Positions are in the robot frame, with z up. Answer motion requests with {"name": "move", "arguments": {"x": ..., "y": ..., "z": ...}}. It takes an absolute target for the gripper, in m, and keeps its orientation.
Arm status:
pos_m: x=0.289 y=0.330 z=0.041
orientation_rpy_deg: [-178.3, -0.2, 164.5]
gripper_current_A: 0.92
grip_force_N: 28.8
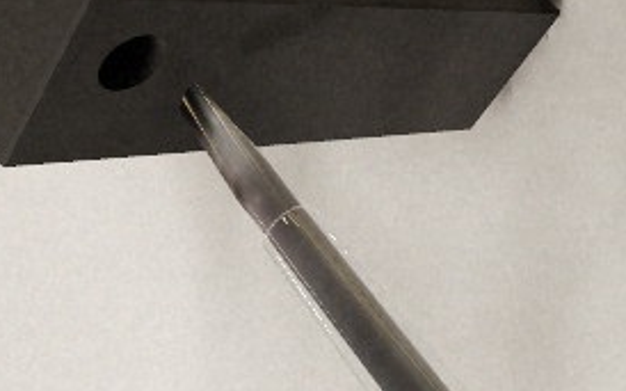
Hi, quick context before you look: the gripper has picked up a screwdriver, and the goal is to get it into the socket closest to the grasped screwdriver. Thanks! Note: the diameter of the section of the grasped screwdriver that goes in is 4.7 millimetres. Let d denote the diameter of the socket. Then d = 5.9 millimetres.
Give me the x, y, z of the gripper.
x=0.289 y=0.330 z=0.041
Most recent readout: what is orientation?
[-178.3, -0.2, 164.5]
